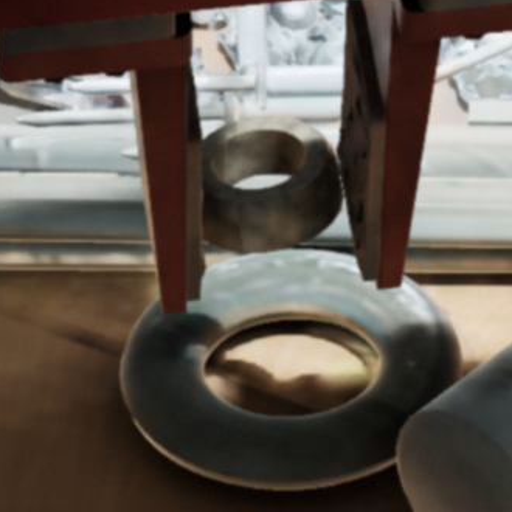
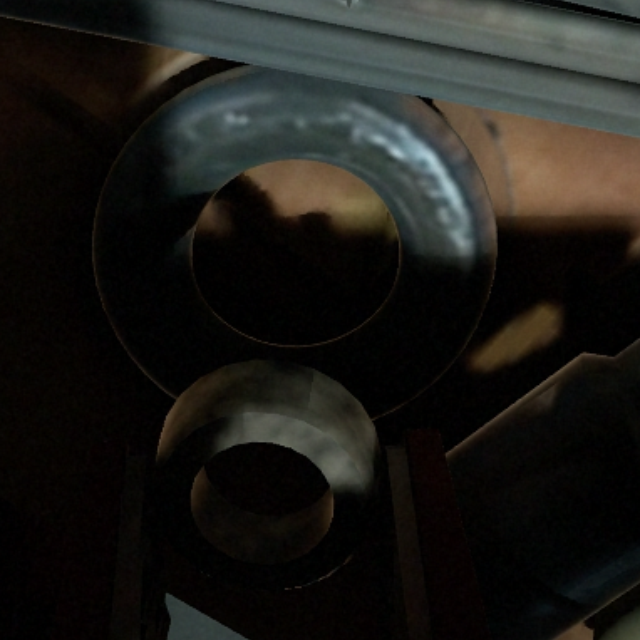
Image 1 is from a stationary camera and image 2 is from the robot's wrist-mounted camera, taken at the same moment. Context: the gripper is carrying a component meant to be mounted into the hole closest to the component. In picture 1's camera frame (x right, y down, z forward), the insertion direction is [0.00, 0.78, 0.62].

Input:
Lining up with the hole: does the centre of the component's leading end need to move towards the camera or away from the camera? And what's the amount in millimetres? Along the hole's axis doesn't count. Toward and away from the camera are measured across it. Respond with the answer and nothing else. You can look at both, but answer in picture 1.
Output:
Away, 7 mm

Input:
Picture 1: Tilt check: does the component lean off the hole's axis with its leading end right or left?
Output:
Right

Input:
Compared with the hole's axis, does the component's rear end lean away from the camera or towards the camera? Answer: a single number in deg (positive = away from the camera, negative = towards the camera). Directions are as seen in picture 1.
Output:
1

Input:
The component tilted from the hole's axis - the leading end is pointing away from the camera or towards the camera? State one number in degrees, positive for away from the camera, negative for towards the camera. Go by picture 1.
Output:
-1
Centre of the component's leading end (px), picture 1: [265, 203]
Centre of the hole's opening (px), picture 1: [290, 343]
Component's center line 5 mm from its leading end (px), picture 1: [261, 176]
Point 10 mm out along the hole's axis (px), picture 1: [288, 292]
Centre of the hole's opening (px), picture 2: [296, 271]
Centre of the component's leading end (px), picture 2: [269, 458]
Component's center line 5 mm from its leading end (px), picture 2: [265, 485]
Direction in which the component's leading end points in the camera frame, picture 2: [0.05, -0.37, 0.93]
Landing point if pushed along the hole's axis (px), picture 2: [271, 317]
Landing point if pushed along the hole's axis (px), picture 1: [275, 372]

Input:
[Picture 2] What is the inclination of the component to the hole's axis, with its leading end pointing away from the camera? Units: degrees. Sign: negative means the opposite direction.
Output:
1

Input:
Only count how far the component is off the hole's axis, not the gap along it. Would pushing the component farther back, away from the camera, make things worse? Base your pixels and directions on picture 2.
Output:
Yes

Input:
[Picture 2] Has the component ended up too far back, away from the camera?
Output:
Yes
